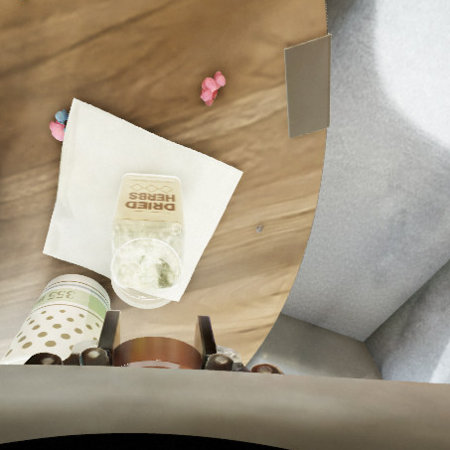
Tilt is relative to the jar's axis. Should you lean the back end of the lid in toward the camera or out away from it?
toward

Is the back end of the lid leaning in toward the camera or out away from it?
away

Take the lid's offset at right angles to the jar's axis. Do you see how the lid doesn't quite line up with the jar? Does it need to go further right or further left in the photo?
It needs to go further left.

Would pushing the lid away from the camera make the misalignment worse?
Yes

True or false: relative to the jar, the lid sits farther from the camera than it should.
True

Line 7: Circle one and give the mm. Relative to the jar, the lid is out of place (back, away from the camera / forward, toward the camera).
Back, away from the camera, 19.1 mm
